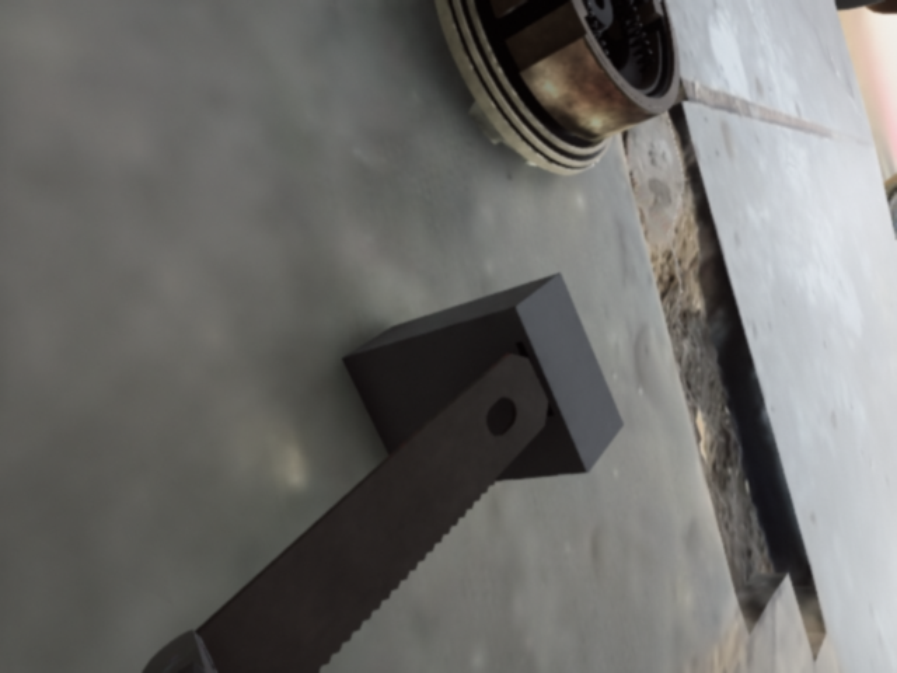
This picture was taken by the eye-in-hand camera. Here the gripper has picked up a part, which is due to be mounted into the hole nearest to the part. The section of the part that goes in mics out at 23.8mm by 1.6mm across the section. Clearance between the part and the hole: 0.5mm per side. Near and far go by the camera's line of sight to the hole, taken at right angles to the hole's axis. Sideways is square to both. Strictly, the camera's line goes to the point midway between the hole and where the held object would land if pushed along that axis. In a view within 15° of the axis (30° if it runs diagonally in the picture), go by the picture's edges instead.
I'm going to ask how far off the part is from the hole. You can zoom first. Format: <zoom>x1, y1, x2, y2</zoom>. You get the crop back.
<zoom>300, 230, 660, 590</zoom>
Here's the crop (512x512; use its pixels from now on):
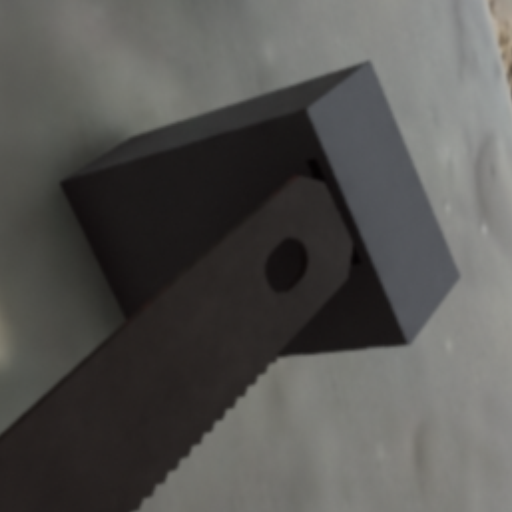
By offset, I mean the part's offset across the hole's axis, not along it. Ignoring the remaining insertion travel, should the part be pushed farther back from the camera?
Yes.
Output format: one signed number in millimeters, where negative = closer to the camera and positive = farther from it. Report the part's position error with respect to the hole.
-11
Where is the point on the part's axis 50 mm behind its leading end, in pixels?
x=164, y=383
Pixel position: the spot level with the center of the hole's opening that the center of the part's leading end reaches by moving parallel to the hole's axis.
x=367, y=183
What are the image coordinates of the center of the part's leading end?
x=336, y=213
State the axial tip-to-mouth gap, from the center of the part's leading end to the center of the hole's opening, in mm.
14 mm
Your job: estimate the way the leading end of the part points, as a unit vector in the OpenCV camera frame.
[0.63, -0.51, 0.58]
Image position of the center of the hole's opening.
x=334, y=212
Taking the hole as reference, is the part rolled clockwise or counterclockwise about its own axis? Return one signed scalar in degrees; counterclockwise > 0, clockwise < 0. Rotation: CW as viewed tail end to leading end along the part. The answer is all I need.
-4
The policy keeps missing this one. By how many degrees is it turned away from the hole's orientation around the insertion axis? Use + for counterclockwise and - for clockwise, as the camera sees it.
-4°
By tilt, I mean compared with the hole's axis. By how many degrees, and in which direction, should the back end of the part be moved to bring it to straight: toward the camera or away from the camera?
13°, toward the camera
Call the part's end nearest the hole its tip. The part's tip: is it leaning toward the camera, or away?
toward
